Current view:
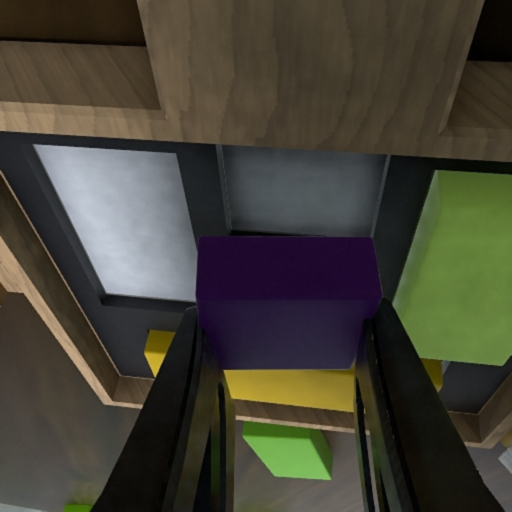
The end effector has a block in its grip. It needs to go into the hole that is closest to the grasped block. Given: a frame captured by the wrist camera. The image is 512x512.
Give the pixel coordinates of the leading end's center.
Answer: (280, 280)

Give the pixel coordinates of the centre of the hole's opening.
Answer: (299, 201)

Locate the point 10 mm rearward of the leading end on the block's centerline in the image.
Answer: (283, 332)

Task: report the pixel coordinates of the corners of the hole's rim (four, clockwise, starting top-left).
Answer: (213, 137), (393, 148), (370, 254), (228, 243)

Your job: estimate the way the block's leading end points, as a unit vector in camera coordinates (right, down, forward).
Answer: [-0.02, -0.83, 0.56]

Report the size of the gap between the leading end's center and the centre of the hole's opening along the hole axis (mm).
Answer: 16.7

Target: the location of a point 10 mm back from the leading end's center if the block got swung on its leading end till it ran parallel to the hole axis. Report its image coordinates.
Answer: (274, 331)

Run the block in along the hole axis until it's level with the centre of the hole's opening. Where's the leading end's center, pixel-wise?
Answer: (289, 207)

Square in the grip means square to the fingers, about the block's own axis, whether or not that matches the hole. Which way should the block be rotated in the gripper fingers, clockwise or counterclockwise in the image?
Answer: Counterclockwise

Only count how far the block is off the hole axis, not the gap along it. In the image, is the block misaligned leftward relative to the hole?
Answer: Yes

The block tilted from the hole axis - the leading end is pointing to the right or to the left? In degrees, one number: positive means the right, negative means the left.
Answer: -8

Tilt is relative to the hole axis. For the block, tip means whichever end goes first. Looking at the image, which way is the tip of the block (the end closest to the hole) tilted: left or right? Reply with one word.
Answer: left

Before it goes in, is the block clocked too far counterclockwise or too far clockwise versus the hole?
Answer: clockwise

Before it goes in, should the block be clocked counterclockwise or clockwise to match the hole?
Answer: counterclockwise

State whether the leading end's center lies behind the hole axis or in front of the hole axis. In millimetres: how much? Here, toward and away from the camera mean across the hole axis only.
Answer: 2.0 mm behind

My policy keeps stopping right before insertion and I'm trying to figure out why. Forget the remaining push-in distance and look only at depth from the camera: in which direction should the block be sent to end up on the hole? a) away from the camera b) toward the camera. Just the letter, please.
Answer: b
